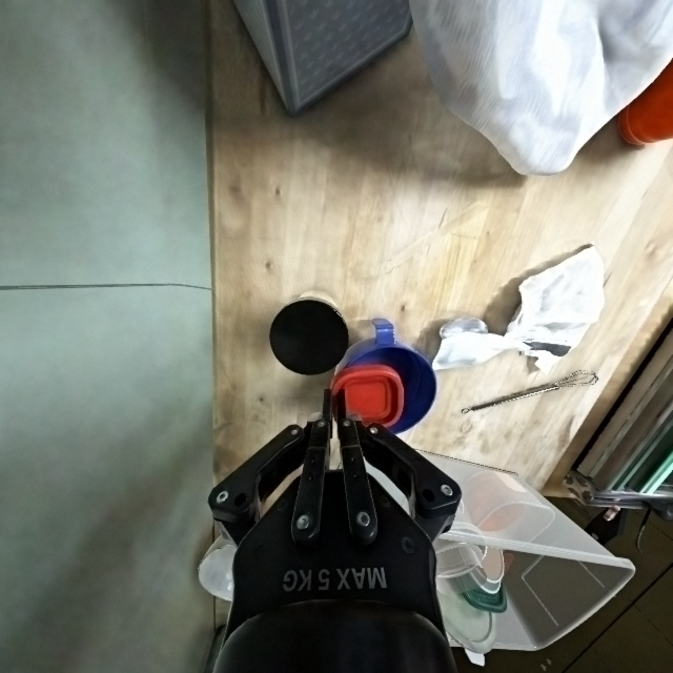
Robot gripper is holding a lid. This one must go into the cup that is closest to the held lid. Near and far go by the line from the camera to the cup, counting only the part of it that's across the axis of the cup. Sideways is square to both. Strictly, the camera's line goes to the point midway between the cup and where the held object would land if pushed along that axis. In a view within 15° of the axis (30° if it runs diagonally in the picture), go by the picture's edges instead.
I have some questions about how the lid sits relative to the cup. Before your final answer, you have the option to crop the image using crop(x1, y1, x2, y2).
crop(250, 280, 490, 520)
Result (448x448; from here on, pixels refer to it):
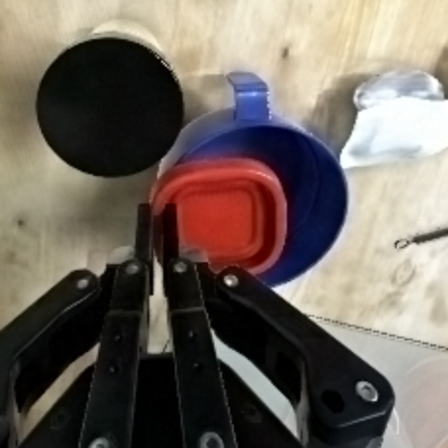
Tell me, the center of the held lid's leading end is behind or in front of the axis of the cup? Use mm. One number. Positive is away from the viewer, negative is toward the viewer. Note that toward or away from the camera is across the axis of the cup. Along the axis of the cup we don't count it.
-13
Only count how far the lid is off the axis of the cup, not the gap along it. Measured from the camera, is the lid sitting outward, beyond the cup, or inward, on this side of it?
Inward
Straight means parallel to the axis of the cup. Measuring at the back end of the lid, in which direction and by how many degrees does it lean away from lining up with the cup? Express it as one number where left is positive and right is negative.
+4°
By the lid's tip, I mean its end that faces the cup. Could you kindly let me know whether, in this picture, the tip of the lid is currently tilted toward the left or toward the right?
The tip is tilted toward the right.
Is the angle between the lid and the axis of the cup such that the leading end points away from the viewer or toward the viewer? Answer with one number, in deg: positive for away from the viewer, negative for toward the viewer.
-1
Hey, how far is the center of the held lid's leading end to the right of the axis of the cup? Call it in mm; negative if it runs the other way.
-21
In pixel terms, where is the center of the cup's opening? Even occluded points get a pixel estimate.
(253, 214)
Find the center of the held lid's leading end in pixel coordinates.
(213, 219)
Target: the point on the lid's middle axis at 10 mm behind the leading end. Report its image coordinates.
(216, 231)
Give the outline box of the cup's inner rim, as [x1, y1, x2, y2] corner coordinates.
[159, 127, 345, 290]
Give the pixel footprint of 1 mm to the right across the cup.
1.8
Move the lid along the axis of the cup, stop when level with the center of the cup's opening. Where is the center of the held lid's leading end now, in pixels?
(210, 210)
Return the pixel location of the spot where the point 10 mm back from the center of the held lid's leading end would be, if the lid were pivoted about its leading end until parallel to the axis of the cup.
(217, 231)
